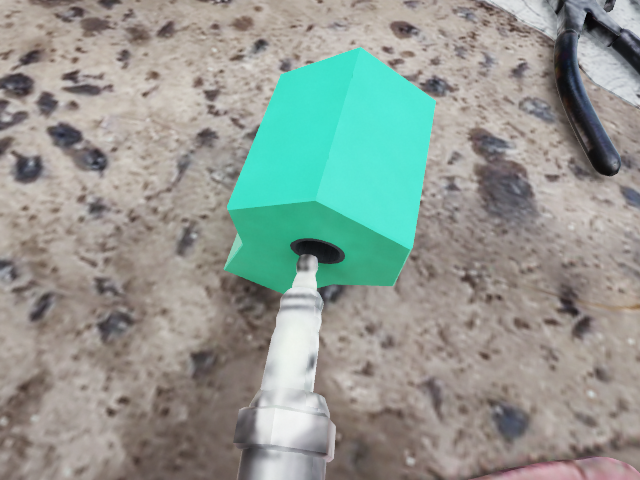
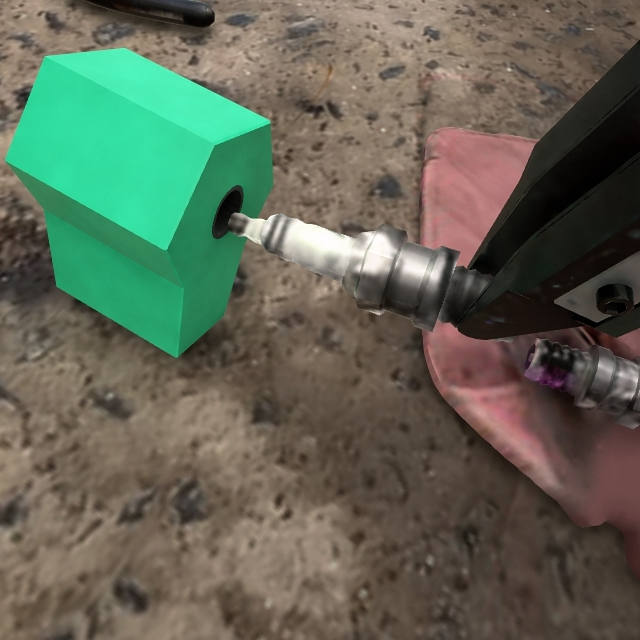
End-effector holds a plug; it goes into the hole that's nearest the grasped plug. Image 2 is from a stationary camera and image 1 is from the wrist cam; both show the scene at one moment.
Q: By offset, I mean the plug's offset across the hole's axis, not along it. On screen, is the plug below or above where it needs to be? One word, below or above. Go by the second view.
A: below

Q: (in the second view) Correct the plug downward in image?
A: No

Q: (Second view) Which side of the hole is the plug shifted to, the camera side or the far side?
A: The camera side, 0.7 mm.

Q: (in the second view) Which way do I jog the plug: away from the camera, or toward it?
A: away

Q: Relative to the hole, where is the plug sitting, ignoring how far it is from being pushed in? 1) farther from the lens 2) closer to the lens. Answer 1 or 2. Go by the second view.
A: 2

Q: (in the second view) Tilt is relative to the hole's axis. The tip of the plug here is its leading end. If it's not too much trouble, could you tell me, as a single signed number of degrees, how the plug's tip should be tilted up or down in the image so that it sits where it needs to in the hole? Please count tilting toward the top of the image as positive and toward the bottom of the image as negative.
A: +10°

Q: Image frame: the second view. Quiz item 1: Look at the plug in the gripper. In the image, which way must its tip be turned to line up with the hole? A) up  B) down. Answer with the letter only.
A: A

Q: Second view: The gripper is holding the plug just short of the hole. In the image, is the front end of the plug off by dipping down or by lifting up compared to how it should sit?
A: down

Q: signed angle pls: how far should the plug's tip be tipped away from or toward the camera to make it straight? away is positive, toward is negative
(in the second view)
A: -4°

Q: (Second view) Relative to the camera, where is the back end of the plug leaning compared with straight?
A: Toward the camera

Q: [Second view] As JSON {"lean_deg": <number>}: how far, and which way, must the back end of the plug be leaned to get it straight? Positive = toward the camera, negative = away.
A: {"lean_deg": -4}
